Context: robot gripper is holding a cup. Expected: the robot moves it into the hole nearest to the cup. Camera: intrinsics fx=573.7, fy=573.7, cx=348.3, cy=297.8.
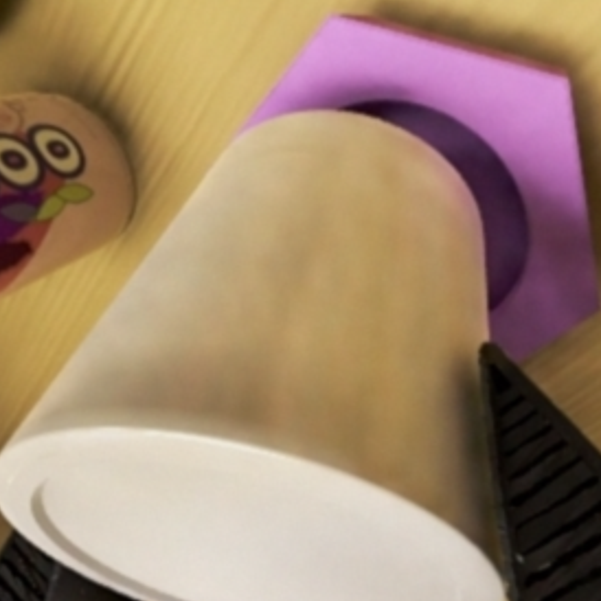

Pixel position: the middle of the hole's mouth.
[390, 238]

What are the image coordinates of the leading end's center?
[342, 234]

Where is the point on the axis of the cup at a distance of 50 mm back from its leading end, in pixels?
[304, 377]

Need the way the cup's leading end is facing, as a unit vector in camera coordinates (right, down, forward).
[0.16, -0.71, 0.69]

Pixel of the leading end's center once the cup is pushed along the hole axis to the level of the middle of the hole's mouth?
[356, 220]

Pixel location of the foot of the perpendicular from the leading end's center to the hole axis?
[378, 254]

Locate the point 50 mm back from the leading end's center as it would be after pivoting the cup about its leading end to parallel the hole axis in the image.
[265, 312]

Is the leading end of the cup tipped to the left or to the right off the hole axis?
Left

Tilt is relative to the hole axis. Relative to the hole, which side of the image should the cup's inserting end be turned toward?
Right

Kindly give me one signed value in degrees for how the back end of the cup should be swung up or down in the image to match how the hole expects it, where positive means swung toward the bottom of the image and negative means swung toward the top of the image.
-19.7°

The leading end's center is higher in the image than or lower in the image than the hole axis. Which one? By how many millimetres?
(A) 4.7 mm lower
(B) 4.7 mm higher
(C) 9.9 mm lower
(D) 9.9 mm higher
B

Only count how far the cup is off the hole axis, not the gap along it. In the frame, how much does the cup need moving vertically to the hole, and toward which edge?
4.7 mm, toward the bottom edge

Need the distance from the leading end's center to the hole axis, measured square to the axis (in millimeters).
11.5 mm
